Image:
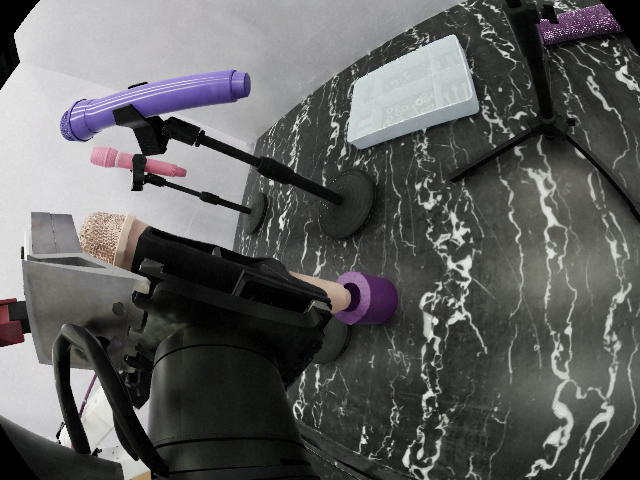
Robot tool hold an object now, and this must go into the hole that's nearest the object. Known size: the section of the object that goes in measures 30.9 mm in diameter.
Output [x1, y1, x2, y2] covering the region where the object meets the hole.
[300, 250, 400, 350]
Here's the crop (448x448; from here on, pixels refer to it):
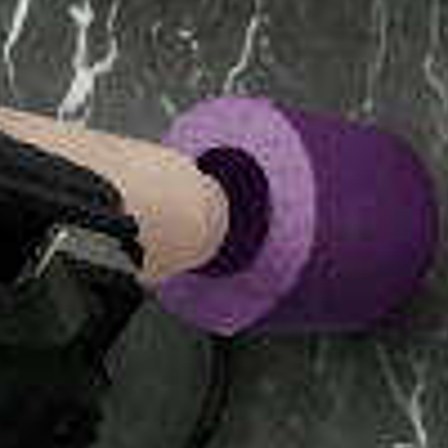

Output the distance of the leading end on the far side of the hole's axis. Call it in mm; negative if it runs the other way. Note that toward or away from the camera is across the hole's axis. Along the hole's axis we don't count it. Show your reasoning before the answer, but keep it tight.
Leading end at [195, 220], hole at [219, 212]
Gap along the axis ≈ 7.5 mm
Pushed straight in, it lands at [217, 223]
Its miss has a component of 1.0 px further from the camera
Scale that way ≈ 3.13 px/mm
Offset = 1.0 / 3.13 = 0.3 mm
So: 0.3

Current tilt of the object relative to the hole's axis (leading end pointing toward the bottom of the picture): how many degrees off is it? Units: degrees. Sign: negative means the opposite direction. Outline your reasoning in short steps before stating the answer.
Leading end at [195, 220]
10 mm back along its center line: [165, 215]
If it were straight, that would be at [164, 216]
The difference has a component of 0.8 px toward the top of the picture
At about 4.44 px/mm, that's 0.8 / 4.44 = 0.2 mm
Its rear end leans asin(0.2 / 10) = 1° that way, so its leading end points toward the bottom of the picture
So: 1

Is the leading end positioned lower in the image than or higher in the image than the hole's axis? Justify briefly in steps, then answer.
Leading end at [195, 220], hole at [219, 212]
Gap along the axis ≈ 7.5 mm
Pushed straight in, it lands at [217, 223]
Its miss has a component of 11.2 px toward the bottom of the picture
Scale that way ≈ 4.24 px/mm
Offset = 11.2 / 4.24 = 2.6 mm
So: lower

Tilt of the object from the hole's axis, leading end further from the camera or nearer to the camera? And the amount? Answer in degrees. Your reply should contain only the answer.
0 degrees

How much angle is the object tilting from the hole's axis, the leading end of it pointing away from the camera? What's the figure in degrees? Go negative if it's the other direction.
0
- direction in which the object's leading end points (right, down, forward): [0.74, 0.26, 0.61]
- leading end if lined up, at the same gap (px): [198, 209]
